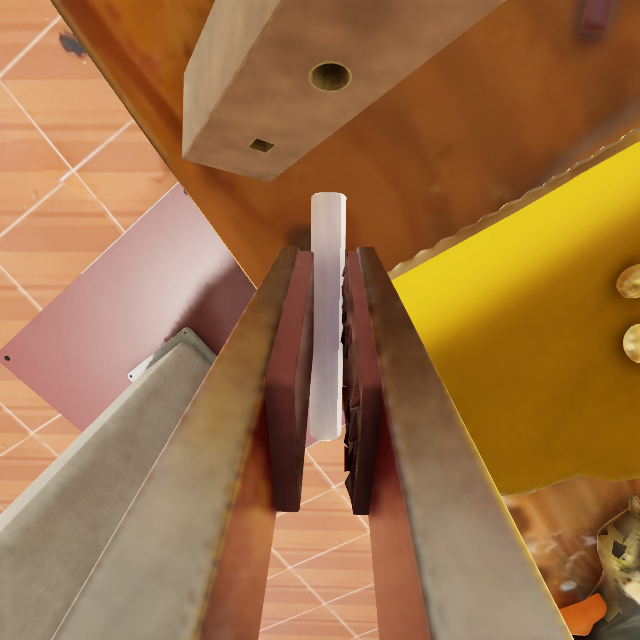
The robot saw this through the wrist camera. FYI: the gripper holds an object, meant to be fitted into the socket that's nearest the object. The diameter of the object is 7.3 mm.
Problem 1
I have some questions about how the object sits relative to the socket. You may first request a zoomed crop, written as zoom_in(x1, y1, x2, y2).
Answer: zoom_in(150, 0, 510, 360)
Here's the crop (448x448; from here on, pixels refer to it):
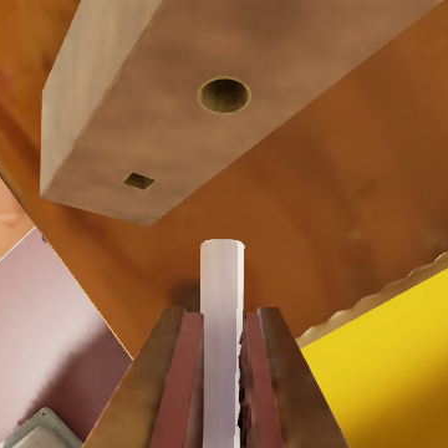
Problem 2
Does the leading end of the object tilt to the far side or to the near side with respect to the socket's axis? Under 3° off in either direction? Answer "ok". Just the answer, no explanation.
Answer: Near side
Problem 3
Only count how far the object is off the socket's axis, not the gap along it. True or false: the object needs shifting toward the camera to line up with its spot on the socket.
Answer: False
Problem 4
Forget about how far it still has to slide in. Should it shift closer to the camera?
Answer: No
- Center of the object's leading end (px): [222, 242]
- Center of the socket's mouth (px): [224, 96]
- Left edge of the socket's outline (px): [199, 97]
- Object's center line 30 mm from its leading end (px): [220, 417]
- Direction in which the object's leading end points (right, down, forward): [0.01, -0.99, -0.16]
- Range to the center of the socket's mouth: 9.5 cm
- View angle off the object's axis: 80.1°
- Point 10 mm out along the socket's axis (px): [223, 152]
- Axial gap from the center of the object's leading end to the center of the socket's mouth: 26 mm
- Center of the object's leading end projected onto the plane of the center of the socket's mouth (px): [223, 90]
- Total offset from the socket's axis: 2 mm
